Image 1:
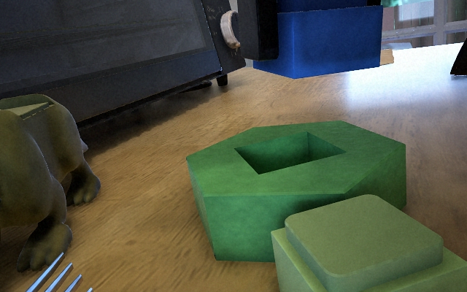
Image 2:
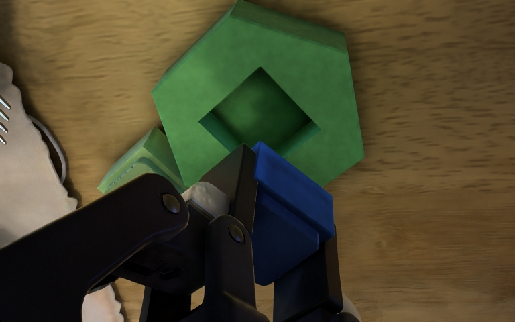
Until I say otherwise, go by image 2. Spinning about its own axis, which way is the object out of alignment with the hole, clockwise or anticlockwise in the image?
It's out anticlockwise.

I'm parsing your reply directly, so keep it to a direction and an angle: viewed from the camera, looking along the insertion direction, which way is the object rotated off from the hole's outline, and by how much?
counterclockwise 5°

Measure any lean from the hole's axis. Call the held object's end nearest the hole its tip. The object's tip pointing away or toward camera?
toward

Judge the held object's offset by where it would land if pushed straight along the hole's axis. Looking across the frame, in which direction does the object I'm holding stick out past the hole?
To the right.

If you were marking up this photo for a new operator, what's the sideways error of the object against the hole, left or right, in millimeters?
Right, 6.4 mm

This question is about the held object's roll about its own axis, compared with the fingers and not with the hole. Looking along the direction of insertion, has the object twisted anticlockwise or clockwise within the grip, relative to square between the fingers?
anticlockwise

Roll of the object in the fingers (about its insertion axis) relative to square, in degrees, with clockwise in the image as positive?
-5°

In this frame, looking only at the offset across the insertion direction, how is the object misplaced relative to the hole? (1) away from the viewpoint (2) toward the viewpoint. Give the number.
1

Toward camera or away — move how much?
10.9 mm toward the camera.
